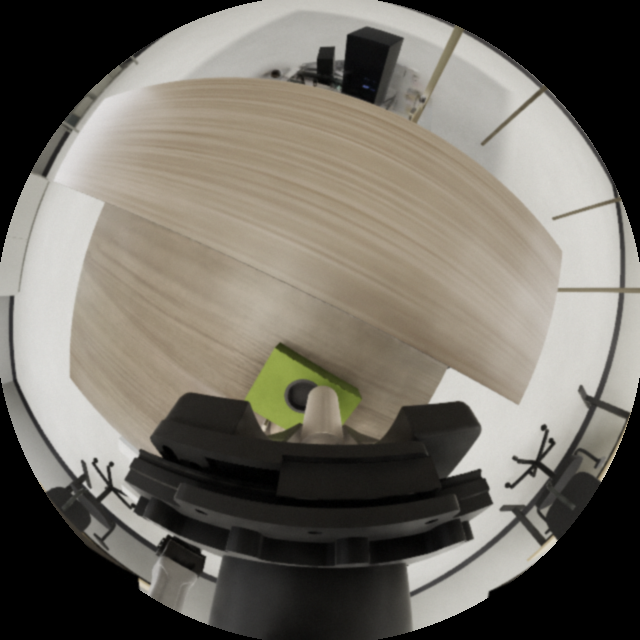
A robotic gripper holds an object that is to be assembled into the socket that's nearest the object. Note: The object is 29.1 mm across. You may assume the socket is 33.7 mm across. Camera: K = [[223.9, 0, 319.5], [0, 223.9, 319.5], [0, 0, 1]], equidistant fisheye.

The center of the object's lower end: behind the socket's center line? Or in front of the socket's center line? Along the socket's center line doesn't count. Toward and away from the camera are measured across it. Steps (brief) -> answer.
Leading end at (322,399), socket at (303,396)
Gap along the axis ≈ 15.8 mm
Pushed straight in, it lands at (322,393)
Its miss has a component of 5.5 px toward the viewer
Scale that way ≈ 0.86 px/mm
Offset = 5.5 / 0.86 = 6.4 mm
Final answer: In front
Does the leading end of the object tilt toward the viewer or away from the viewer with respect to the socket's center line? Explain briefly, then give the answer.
If it were straight, the object would be seen about 25° from end-on
It's seen about 22° from end-on
Its rear end leans 25 - 22 = 3° toward the viewer, so its leading end points away from the viewer
Final answer: Away
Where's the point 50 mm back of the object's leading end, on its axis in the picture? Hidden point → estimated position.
(322,423)
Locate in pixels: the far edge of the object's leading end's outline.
(321,412)
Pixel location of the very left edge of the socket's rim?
(287,395)
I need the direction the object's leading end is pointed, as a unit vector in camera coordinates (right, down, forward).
[0.02, -0.03, 1.00]
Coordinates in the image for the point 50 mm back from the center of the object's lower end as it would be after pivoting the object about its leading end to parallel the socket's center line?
(323,425)
